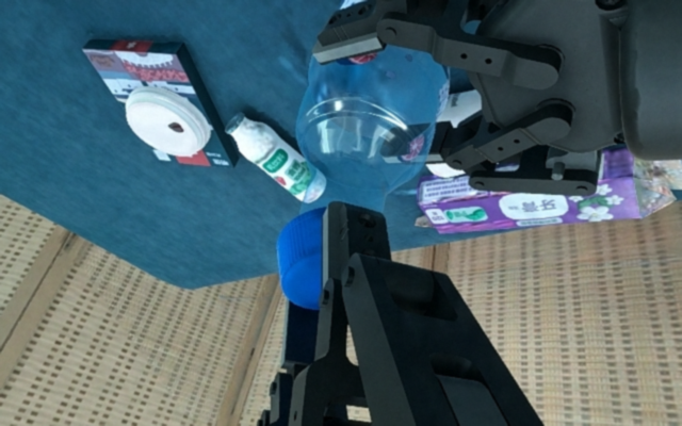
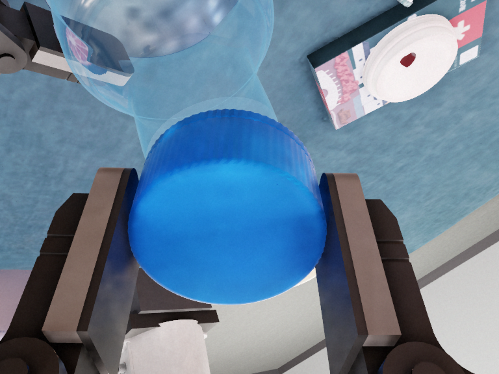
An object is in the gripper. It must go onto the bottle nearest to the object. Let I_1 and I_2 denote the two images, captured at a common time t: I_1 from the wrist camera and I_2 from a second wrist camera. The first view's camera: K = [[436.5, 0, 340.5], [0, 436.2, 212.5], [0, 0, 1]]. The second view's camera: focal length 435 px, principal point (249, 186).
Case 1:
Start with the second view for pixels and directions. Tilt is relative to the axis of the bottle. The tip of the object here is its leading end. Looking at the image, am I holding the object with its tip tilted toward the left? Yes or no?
No
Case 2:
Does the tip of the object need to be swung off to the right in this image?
No.
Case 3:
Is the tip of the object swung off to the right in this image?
Yes.
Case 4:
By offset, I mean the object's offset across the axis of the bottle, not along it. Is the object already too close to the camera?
No
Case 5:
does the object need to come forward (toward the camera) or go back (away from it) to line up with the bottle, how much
forward, 2.4 mm
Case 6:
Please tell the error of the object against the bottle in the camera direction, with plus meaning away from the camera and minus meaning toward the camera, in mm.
+2.4 mm
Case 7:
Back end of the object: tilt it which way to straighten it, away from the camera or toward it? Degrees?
Away from the camera, 22°
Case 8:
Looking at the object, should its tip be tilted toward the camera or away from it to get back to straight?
toward
